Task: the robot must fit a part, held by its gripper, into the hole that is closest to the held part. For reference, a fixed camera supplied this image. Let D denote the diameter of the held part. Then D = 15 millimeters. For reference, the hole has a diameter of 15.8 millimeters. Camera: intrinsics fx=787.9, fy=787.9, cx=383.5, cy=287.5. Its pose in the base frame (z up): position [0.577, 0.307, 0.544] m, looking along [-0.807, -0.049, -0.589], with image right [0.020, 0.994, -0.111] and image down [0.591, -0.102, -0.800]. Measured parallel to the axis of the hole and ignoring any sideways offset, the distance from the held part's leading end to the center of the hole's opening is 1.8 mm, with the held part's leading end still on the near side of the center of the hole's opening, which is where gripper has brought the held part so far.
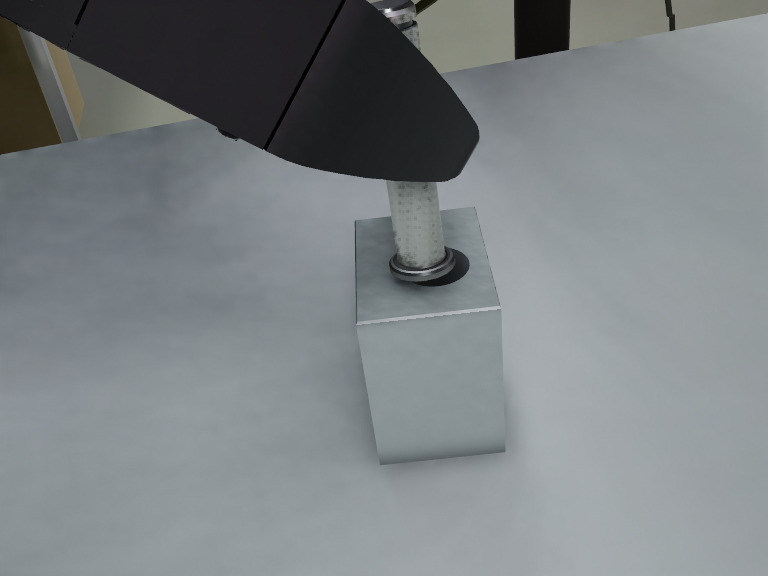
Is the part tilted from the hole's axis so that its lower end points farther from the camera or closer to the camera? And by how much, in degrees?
closer, 6 deg

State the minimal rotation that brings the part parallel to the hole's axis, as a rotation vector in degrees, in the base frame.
[-2, 6, 0]

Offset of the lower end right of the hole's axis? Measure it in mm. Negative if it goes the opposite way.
-2.8

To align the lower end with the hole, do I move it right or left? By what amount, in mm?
right, 2.8 mm

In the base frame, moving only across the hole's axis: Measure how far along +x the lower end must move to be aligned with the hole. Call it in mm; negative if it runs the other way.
-2.0

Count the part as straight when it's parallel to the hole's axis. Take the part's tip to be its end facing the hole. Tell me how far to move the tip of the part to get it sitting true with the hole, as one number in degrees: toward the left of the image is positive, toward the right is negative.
2°

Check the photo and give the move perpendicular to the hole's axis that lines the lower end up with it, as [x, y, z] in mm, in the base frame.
[-2.0, 2.9, 0.0]

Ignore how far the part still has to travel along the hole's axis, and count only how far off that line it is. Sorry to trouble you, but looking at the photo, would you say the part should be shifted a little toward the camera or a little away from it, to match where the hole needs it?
away
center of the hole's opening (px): (435, 266)
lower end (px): (422, 265)
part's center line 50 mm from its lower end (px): (392, 43)
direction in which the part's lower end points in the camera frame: [0.14, 0.86, 0.50]
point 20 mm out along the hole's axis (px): (428, 190)
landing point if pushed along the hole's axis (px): (423, 272)
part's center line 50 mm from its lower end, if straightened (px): (401, 50)
